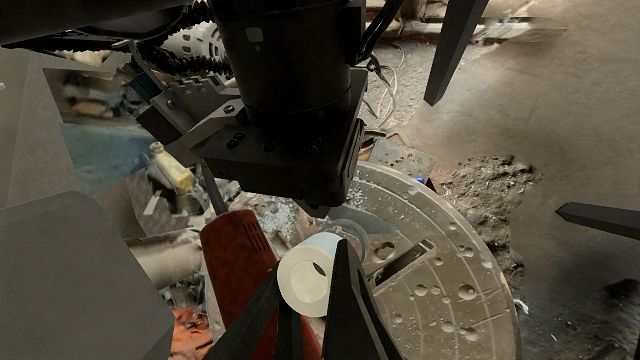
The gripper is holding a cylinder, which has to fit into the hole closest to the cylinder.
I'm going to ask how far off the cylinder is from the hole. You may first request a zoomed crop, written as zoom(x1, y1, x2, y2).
zoom(290, 200, 410, 320)
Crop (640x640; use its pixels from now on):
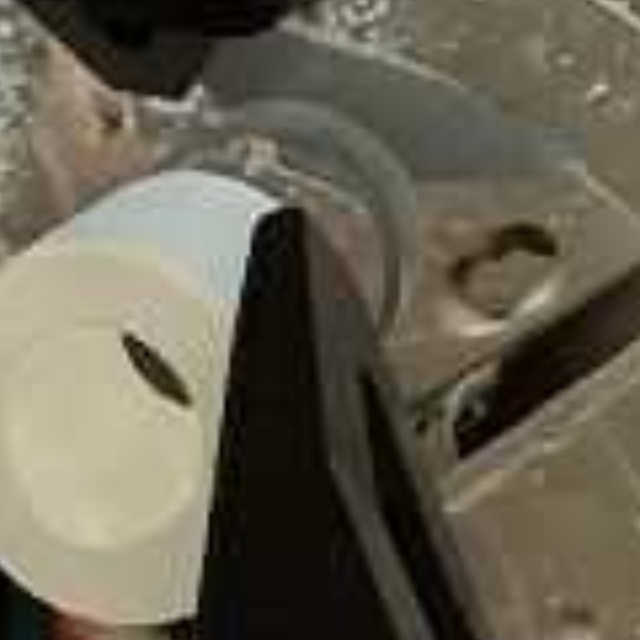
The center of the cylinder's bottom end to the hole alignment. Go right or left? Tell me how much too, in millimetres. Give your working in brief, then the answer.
Leading end at [200, 321], hole at [258, 264]
Gap along the axis ≈ 33.2 mm
Pushed straight in, it lands at [272, 244]
Its miss has a component of 13.5 px right
Scale that way ≈ 7.04 px/mm
Offset = 13.5 / 7.04 = 1.9 mm
So: Left, 1.9 mm
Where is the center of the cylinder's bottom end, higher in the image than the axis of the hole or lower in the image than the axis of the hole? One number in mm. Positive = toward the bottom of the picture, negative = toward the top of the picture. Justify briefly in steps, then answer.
Leading end at [200, 321], hole at [258, 264]
Gap along the axis ≈ 33.2 mm
Pushed straight in, it lands at [272, 244]
Its miss has a component of 21.2 px toward the top of the picture
Scale that way ≈ 7.21 px/mm
Offset = 21.2 / 7.21 = 2.9 mm
So: -2.9
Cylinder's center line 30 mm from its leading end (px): [105, 426]
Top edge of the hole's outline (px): [258, 137]
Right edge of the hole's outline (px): [385, 276]
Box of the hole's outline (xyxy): [141, 138, 384, 390]
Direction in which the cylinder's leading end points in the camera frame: [0.32, 0.00, 0.95]
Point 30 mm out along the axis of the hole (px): [193, 335]
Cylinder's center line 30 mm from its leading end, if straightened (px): [103, 426]
